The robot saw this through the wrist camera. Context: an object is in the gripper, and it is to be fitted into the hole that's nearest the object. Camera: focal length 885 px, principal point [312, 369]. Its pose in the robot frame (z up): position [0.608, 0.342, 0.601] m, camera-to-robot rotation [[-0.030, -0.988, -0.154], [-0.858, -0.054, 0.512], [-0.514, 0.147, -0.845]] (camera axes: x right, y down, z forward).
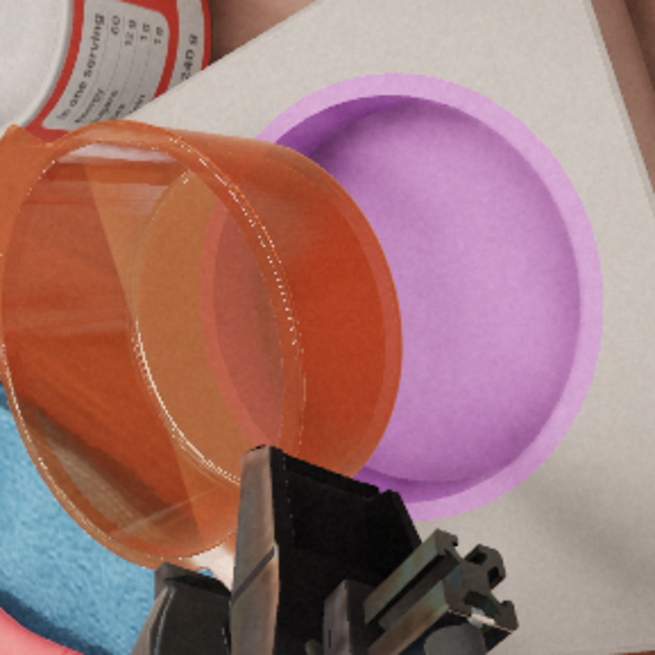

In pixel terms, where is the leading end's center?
[254, 327]
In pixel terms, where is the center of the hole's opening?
[375, 305]
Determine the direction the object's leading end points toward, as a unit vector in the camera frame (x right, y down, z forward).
[0.62, -0.18, 0.77]
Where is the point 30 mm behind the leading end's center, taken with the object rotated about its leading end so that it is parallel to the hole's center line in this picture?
[166, 343]
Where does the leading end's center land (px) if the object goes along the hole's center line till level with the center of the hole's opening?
[268, 324]
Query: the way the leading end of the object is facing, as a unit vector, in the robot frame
[0.04, -0.13, -0.99]
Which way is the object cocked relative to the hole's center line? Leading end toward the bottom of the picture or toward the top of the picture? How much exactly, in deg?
Up, 1°
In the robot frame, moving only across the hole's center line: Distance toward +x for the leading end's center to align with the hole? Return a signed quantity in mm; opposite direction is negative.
4.8
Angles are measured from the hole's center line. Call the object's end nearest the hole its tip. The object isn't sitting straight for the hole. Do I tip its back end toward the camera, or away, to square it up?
Toward
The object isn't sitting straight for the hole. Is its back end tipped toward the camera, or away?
Away
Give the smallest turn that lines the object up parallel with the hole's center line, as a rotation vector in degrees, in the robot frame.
[7, 3, 0]
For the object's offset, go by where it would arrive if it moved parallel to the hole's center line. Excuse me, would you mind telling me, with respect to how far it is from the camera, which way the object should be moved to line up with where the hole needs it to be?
Nearer the camera
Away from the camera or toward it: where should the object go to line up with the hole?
Toward it
